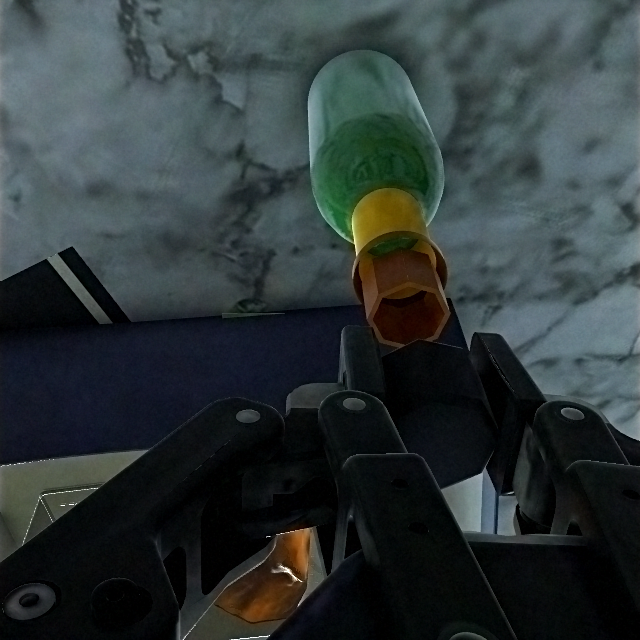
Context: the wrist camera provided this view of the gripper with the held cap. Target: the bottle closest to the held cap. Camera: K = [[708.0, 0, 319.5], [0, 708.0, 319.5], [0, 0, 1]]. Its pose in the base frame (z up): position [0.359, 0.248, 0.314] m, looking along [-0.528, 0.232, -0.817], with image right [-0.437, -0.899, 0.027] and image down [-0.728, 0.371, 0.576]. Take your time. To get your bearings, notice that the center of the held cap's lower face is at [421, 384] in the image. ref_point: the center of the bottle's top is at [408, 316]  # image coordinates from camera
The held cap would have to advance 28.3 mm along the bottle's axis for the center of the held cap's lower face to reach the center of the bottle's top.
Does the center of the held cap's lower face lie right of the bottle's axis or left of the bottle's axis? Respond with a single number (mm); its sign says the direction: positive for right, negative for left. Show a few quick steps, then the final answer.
Leading end at [421, 384], bottle at [408, 316]
Gap along the axis ≈ 28.3 mm
Pushed straight on, it lands at [406, 314]
Its miss has a component of 2.1 px left
Scale that way ≈ 3.83 px/mm
Offset = 2.1 / 3.83 = 0.5 mm
Answer: -0.5
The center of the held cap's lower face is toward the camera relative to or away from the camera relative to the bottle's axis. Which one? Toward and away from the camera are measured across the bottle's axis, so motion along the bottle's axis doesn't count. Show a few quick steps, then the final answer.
Leading end at [421, 384], bottle at [408, 316]
Gap along the axis ≈ 28.3 mm
Pushed straight on, it lands at [406, 314]
Its miss has a component of 3.2 px toward the camera
Scale that way ≈ 3.08 px/mm
Offset = 3.2 / 3.08 = 1.0 mm
Answer: Toward
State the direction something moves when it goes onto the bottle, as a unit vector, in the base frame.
[0.00, 0.00, -1.00]
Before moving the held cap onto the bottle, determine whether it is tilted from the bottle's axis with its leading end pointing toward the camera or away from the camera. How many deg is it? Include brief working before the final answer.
Leading end at [421, 384]
20 mm back along its center line: [435, 442]
If it were straight, that would be at [435, 447]
The difference has a component of 4.5 px toward the camera
At about 3.42 px/mm, that's 4.5 / 3.42 = 1.3 mm
Its tail end leans asin(1.3 / 20) = 4° that way, so its leading end points away from the camera
Answer: Away, 4 degrees
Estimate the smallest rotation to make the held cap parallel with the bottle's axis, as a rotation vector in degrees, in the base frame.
[-1, -4, 0]
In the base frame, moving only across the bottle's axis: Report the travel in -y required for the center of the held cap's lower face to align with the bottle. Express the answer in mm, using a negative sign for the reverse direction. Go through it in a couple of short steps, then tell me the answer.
Move right ≈ 0.6 mm, along [-0.20, -0.98, 0.00]
Move away from the camera ≈ 1.0 mm, along [-0.98, 0.20, 0.00]
y: 0.6 × -0.98 + 1.0 × 0.2 = -0.4 mm
Answer: +0.4
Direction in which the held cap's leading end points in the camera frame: [-0.02, -0.52, 0.85]
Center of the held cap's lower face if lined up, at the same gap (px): [424, 387]
